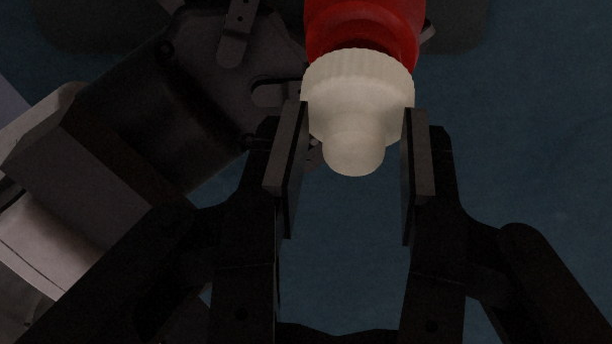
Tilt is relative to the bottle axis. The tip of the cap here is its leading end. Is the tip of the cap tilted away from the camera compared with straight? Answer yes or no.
no

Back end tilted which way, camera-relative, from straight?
Away from the camera.

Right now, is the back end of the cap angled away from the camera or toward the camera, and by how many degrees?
Away from the camera, 14 degrees

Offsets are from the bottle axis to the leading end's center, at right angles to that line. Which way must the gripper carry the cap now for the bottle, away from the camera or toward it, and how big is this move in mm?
Toward the camera, 2 mm.

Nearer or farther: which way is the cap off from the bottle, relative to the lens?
Farther

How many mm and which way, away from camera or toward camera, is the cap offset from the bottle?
2 mm away from the camera.
